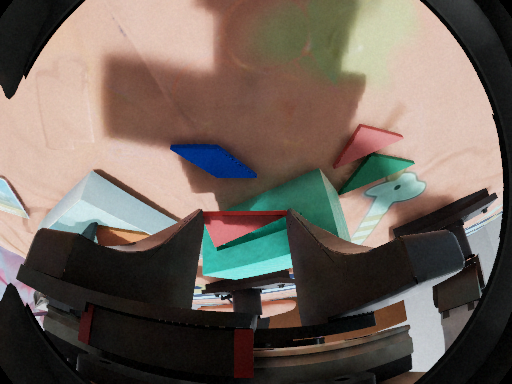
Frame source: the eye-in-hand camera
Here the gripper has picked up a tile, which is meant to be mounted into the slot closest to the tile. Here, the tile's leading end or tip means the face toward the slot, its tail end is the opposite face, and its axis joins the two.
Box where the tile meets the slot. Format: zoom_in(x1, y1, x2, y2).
zoom_in(170, 150, 330, 310)
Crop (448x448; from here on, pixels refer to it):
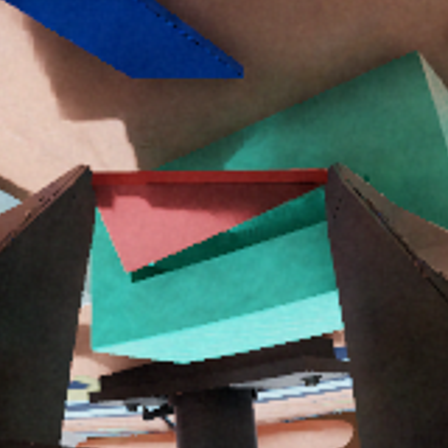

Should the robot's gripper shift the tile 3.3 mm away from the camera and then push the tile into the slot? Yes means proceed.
No. That move goes the wrong way. Tilt the tile's tail end 10° toward the camera, pivoting on its leading end. Shift the tile 3.3 mm toward the camera. Then push it straight in.
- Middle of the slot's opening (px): [235, 237]
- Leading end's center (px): [213, 230]
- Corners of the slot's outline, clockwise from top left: [130, 259], [368, 174], [374, 203], [130, 283]
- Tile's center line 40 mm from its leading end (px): [98, 182]
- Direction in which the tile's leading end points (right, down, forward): [0.70, 0.41, 0.58]
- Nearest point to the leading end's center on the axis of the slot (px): [221, 231]
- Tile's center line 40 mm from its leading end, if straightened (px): [111, 190]
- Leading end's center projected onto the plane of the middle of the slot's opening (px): [227, 235]
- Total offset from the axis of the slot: 3.3 mm
